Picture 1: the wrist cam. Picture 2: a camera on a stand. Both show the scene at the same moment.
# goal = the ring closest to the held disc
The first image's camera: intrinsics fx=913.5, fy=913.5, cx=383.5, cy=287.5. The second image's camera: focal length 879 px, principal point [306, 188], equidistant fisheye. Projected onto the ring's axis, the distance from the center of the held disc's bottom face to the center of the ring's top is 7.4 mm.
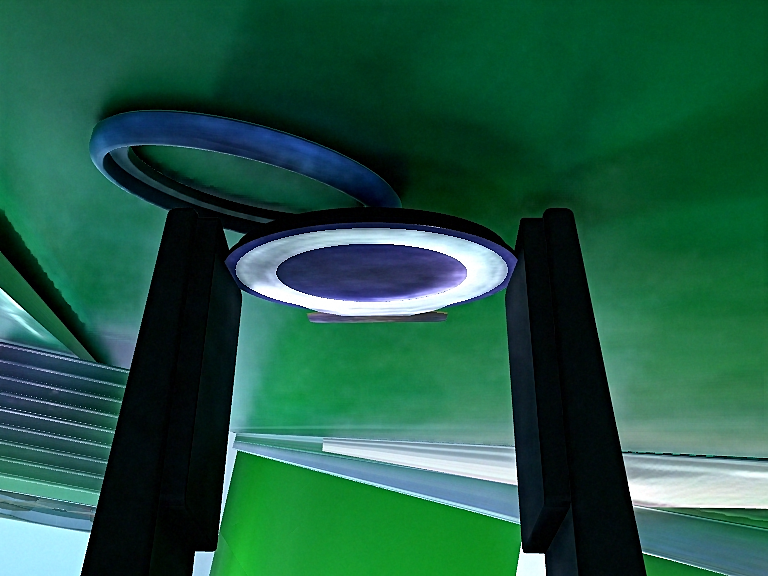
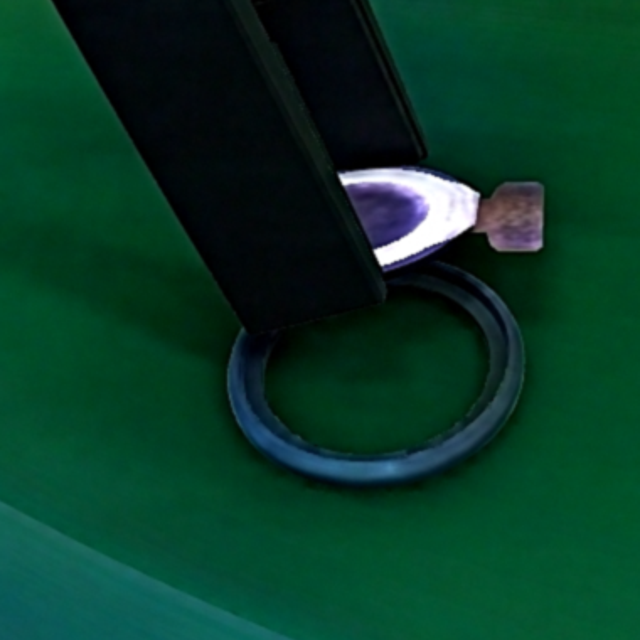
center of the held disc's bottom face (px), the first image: [373, 271]
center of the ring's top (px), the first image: [244, 201]
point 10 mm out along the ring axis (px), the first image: [230, 261]
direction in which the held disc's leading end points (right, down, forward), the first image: [0.00, -0.96, 0.29]
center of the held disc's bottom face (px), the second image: [389, 228]
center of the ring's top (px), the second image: [373, 349]
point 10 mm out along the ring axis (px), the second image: [366, 307]
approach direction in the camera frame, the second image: [0.15, 0.79, 0.59]
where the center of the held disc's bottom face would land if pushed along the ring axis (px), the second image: [393, 258]
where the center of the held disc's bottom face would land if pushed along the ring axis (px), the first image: [382, 227]

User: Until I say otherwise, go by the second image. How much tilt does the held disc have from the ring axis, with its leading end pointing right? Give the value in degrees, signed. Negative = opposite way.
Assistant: 2

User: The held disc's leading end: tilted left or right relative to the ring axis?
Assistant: right

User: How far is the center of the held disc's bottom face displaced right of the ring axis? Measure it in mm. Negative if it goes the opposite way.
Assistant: 5.6

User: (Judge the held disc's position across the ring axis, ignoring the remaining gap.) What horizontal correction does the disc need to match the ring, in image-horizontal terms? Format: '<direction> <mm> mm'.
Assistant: left 5.6 mm

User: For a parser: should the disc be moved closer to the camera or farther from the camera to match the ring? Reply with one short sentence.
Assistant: It should be moved closer to the camera.

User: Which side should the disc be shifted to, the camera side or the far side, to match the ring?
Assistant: The camera side, 21.8 mm.

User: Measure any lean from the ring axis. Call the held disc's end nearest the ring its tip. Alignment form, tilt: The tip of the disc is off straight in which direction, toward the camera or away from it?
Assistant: The tip is off straight by 12° toward the camera.

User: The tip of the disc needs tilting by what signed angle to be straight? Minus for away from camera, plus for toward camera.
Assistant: -12°

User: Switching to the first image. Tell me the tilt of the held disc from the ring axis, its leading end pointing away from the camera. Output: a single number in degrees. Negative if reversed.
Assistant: 7

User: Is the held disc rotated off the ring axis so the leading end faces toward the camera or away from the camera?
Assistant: away
